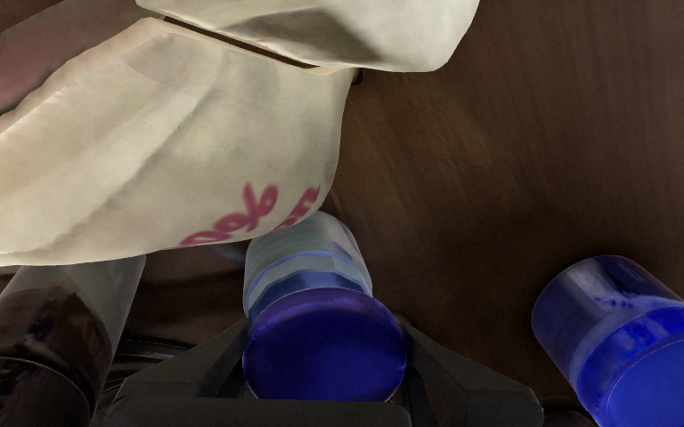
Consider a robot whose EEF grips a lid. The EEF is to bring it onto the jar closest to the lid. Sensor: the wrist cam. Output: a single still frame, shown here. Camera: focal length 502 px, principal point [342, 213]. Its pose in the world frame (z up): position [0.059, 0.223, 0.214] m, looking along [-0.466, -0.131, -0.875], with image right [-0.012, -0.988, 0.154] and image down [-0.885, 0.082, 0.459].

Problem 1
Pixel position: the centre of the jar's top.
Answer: [312, 322]

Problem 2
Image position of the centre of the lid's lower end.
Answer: [326, 345]

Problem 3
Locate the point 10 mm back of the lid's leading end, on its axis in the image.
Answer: [326, 364]

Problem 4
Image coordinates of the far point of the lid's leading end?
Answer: [334, 400]

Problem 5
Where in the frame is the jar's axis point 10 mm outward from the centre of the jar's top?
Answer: [315, 338]

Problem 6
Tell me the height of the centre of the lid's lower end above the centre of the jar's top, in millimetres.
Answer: 16.4

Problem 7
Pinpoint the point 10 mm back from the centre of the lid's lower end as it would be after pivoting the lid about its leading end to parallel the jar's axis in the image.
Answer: [329, 364]

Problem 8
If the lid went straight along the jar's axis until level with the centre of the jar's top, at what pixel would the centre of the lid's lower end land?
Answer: [321, 318]

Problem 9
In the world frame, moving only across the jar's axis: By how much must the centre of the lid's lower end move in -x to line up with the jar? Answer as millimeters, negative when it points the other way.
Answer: 1.4

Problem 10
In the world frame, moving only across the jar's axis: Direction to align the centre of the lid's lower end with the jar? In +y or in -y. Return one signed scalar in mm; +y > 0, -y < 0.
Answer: 3.5

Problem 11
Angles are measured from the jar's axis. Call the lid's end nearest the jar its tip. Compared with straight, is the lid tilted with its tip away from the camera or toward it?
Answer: It's tilted with its tip away from the camera.

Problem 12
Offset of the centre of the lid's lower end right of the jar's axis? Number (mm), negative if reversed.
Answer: 3.6

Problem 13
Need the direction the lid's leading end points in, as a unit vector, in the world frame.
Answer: [-0.02, -0.11, -0.99]

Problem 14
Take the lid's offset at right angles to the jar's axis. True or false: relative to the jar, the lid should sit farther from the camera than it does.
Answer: True

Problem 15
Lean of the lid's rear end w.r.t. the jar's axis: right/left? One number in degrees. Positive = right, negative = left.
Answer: -6

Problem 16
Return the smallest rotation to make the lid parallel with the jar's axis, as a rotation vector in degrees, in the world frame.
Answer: [7, -1, 0]
